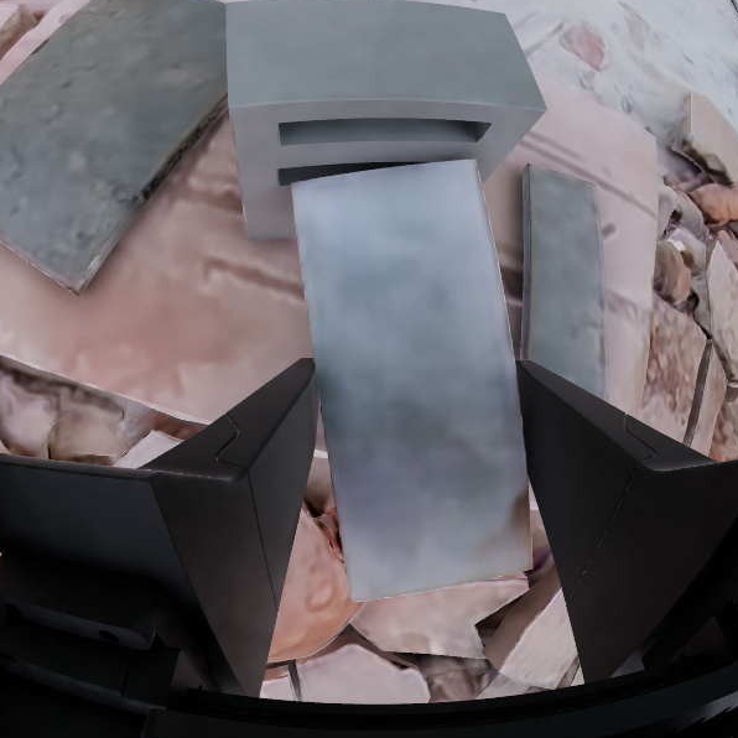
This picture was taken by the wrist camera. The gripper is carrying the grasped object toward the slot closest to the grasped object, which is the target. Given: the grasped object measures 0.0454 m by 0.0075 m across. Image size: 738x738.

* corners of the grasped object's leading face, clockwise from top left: (290, 181), (475, 154), (471, 168), (296, 194)
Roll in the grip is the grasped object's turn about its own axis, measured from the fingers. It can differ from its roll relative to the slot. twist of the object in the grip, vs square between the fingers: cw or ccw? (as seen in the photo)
ccw
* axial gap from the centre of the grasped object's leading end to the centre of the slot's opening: 0.9 mm
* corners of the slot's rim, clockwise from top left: (276, 168), (464, 161), (452, 178), (276, 186)
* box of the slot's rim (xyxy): [276, 161, 464, 186]
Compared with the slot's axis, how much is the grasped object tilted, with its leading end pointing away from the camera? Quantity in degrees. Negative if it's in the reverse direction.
-1
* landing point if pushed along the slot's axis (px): (382, 169)
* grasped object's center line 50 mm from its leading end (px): (417, 374)
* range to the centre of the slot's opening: 11.8 cm
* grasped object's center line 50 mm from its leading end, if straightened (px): (419, 374)
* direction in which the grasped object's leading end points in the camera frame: [-0.14, -0.99, 0.07]
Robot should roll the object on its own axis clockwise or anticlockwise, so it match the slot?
clockwise
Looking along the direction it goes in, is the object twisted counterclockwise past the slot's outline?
Yes.
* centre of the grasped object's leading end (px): (383, 172)
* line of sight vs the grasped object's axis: 63 deg
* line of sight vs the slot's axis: 61 deg
